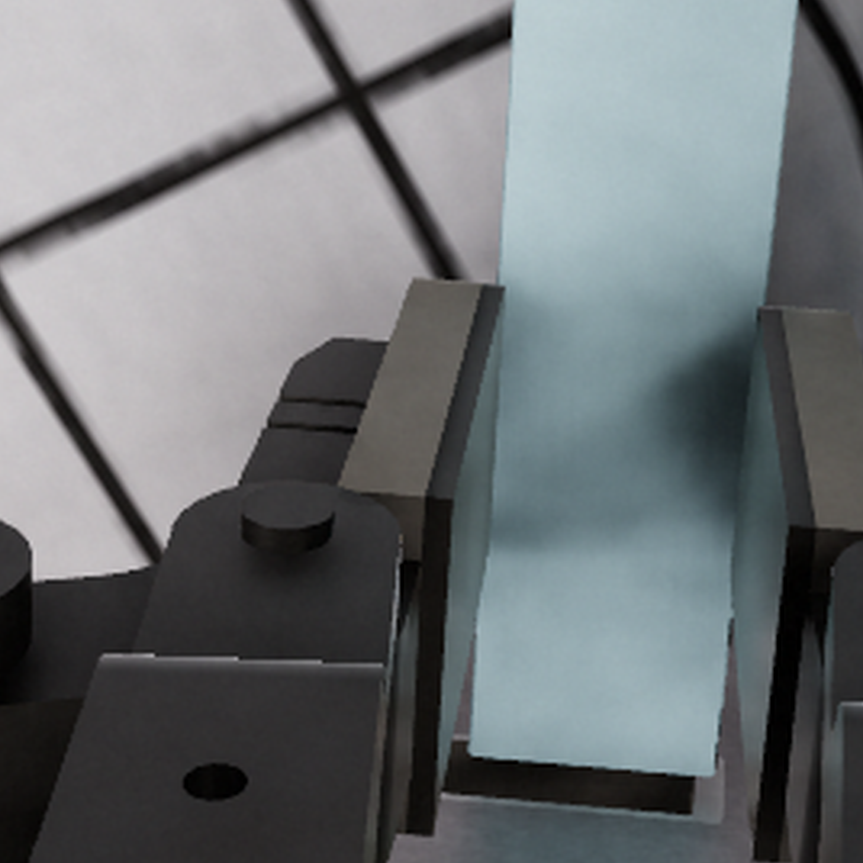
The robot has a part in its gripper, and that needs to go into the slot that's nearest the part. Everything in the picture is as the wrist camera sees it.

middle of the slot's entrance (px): [547, 774]
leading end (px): [592, 753]
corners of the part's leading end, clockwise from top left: [472, 729], [715, 750], [715, 777], [467, 755]
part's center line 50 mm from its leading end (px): [642, 158]
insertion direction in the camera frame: [-0.06, 0.95, 0.30]
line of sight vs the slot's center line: 55°
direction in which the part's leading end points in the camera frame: [-0.08, 0.93, 0.35]
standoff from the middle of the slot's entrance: 2.1 mm
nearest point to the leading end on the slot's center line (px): [549, 751]
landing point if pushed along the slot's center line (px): [591, 776]
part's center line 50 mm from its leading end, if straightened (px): [632, 147]
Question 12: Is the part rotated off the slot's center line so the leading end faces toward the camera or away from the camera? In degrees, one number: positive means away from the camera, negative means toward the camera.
3
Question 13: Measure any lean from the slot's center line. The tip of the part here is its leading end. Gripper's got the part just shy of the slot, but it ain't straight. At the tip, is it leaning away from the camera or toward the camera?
Away
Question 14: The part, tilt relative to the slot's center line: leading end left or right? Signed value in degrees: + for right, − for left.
-1
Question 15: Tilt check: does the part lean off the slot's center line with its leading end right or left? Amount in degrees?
left, 1°
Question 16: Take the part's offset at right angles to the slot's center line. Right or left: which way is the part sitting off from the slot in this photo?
right
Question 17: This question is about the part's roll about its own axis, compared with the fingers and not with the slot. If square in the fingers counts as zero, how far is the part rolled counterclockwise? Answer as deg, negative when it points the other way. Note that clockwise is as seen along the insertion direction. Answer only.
-1
